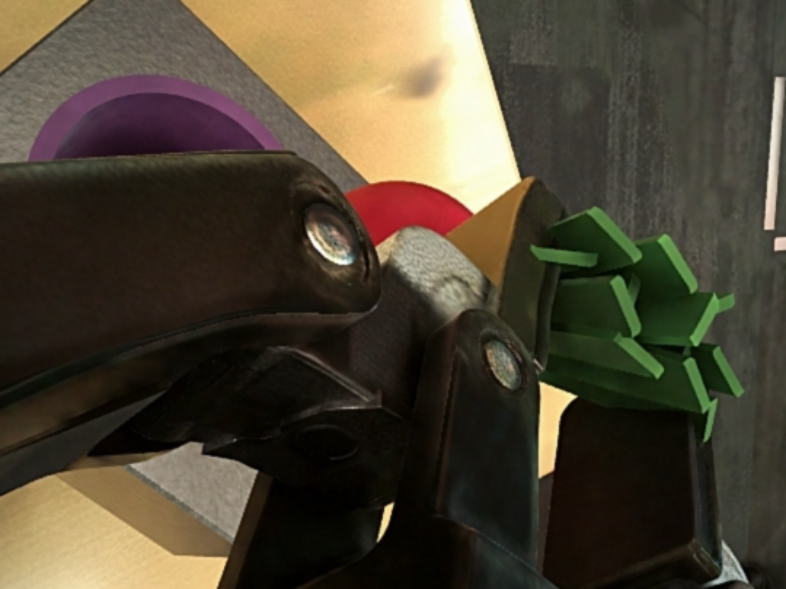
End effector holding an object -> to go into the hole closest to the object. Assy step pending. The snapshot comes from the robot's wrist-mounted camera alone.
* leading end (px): (401, 307)
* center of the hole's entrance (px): (182, 208)
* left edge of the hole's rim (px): (48, 177)
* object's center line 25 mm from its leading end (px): (464, 309)
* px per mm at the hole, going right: 5.0
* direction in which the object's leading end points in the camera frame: [-0.47, -0.04, 0.88]
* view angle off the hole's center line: 27°
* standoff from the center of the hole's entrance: 27 mm
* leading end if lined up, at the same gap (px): (231, 159)
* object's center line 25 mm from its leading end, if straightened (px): (480, 273)
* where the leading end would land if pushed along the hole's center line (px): (336, 334)
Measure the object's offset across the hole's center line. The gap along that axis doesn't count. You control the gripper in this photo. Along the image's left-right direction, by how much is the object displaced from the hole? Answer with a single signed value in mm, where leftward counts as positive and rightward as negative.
-36 mm
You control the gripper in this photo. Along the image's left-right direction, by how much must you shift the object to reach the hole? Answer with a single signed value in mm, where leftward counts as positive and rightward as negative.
+36 mm
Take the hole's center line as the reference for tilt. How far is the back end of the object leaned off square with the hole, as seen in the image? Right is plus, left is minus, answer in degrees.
-6°
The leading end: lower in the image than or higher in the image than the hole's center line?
lower
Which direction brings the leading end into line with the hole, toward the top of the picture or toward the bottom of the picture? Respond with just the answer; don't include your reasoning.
up
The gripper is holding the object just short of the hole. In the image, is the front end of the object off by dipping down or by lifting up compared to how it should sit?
up
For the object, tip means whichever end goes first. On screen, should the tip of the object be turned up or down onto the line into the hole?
down
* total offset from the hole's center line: 42 mm
